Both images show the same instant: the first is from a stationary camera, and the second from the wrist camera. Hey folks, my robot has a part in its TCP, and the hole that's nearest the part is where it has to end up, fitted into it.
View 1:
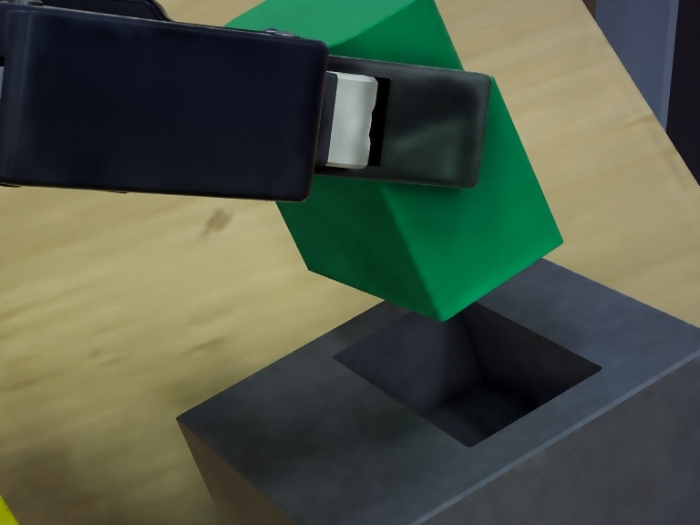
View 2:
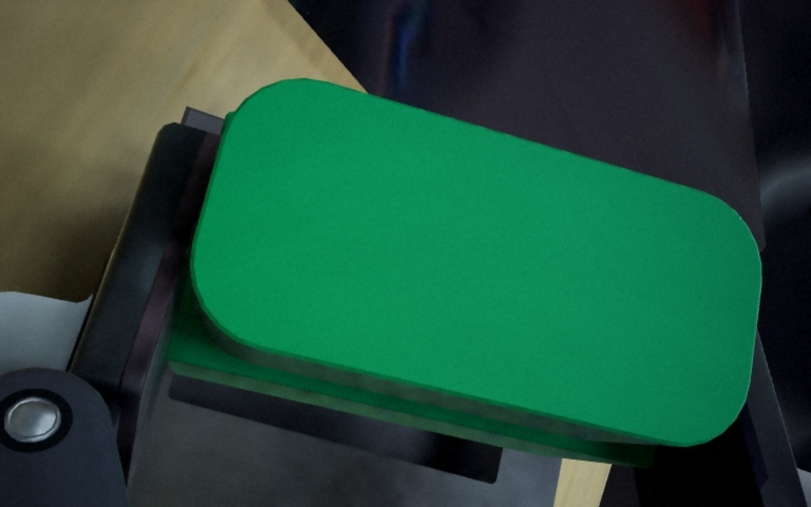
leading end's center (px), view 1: (429, 257)
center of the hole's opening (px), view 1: (459, 362)
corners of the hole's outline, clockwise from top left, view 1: (331, 357), (451, 289), (604, 368), (469, 448)
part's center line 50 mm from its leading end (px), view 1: (333, 47)
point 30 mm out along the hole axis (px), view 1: (414, 242)
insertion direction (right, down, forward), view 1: [0.33, 0.86, 0.39]
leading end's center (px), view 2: (385, 323)
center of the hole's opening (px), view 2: (360, 357)
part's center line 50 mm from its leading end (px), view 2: (474, 276)
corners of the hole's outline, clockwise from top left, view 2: (220, 226), (528, 323), (495, 485), (166, 397)
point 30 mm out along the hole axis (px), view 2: (405, 339)
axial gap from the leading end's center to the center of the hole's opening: 24 mm
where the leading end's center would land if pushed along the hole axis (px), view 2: (351, 340)
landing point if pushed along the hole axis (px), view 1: (464, 352)
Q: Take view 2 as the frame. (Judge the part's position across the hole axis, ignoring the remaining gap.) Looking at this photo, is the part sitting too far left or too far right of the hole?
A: It's sitting too far left.
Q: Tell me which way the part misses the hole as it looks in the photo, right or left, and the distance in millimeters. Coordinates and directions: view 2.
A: Left, 2 millimeters
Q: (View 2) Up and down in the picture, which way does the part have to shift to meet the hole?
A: Down
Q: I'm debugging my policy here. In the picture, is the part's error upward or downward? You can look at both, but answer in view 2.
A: Upward
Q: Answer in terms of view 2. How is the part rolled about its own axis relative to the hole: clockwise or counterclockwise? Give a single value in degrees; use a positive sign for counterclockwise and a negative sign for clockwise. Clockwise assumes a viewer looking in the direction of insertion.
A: +2
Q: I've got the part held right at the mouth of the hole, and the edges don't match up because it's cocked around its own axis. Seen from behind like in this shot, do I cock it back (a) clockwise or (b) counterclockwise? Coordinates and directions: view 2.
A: a
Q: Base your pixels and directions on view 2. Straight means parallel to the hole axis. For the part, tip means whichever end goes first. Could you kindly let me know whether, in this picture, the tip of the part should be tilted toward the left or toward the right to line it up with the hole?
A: The tip should be tilted toward the left.
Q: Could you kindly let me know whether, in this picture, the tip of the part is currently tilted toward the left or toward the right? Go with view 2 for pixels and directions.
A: The tip is tilted toward the right.
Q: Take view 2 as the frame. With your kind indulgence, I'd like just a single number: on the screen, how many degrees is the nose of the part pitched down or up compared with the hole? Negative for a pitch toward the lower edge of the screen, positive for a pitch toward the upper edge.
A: +2°
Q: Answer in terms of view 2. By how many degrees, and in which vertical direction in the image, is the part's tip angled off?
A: 2° up
